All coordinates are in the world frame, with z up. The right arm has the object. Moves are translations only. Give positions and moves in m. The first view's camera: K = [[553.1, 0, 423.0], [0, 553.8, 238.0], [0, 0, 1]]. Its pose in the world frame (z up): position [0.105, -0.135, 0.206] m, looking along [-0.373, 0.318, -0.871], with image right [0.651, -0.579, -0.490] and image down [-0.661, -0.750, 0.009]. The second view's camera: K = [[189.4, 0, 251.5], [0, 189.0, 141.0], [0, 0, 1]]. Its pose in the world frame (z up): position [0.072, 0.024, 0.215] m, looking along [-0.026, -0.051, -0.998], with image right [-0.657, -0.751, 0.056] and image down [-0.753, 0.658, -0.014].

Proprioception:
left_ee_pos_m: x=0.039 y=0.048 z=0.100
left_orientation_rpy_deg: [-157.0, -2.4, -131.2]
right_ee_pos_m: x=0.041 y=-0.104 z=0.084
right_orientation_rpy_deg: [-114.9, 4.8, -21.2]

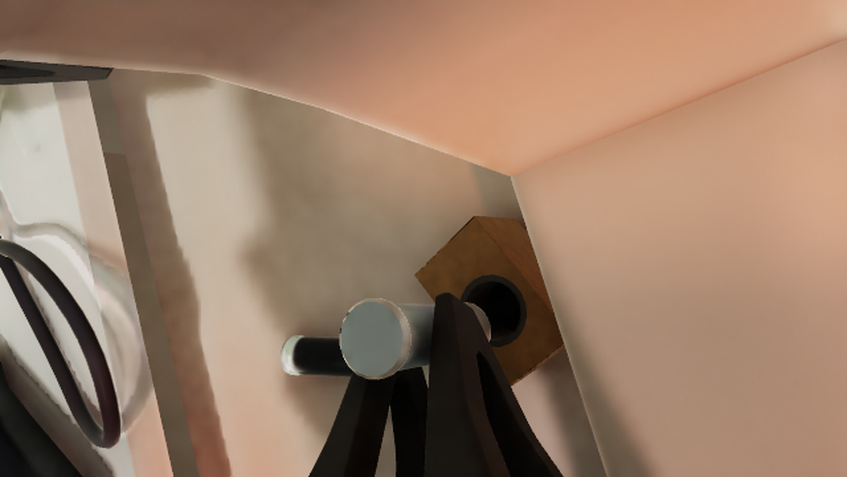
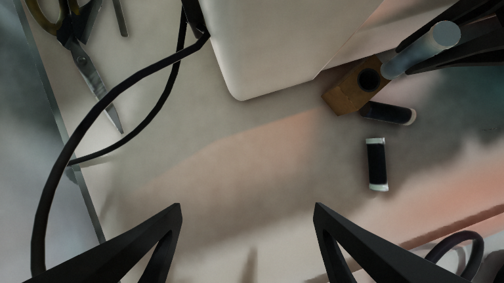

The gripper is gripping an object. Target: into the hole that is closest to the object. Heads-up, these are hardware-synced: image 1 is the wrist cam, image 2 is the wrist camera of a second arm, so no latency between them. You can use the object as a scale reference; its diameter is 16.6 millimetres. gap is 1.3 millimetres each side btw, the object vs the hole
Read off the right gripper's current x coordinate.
0.041
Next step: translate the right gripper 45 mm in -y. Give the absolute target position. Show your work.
Now at x=0.041 y=-0.104 z=0.084
Move by x=0.000 y=-0.045 z=0.000
x: 0.041 + 0.000 = 0.041
y: -0.104 - 0.045 = -0.149
z: 0.084 + 0.000 = 0.084
Answer: x=0.041 y=-0.149 z=0.084
